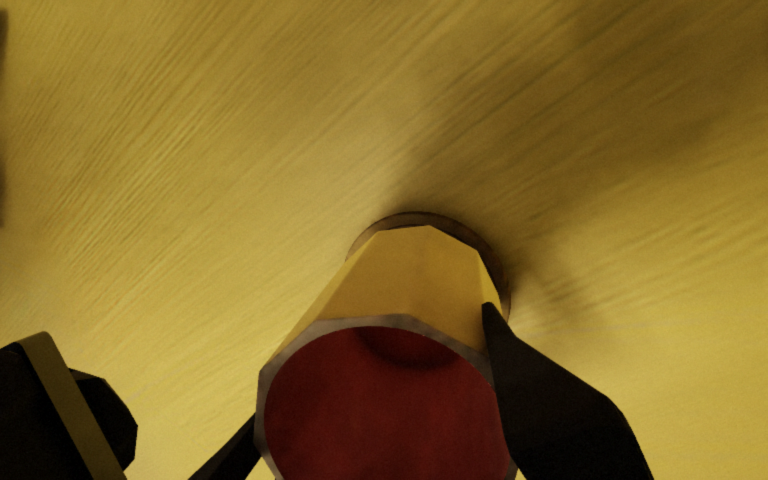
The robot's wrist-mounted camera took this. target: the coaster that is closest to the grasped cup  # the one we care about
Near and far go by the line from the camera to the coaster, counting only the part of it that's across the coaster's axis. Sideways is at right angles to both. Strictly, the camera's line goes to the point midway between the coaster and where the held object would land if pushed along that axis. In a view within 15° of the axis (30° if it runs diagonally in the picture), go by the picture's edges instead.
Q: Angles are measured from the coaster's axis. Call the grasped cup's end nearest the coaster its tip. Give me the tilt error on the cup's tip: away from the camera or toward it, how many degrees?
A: Away from the camera, 9°
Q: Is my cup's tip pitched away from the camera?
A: Yes.
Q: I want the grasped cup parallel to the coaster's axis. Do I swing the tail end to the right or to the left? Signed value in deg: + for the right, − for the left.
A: -7
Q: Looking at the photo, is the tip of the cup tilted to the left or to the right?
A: To the left.
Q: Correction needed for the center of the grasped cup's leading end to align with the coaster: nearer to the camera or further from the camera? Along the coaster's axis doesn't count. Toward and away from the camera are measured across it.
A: further
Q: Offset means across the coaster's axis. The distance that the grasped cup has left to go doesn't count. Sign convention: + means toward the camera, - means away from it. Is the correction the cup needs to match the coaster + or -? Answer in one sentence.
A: The correction is -.
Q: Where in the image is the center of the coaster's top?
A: (420, 296)
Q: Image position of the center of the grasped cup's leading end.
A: (415, 301)
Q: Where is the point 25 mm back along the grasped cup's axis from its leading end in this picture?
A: (410, 323)
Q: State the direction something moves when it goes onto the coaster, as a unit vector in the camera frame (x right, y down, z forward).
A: [0.34, -0.34, 0.87]
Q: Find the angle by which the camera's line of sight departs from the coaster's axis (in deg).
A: 32
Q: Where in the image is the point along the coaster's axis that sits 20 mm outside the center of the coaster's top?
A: (410, 314)
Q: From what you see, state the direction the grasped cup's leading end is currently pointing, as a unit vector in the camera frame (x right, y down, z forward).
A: [0.16, -0.28, 0.95]
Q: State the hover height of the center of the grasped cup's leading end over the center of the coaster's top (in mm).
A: 24
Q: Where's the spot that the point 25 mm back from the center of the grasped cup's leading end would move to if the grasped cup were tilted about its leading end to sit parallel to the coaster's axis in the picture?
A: (400, 326)
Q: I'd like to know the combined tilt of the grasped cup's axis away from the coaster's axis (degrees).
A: 12
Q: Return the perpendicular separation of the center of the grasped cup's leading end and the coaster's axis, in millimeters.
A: 11
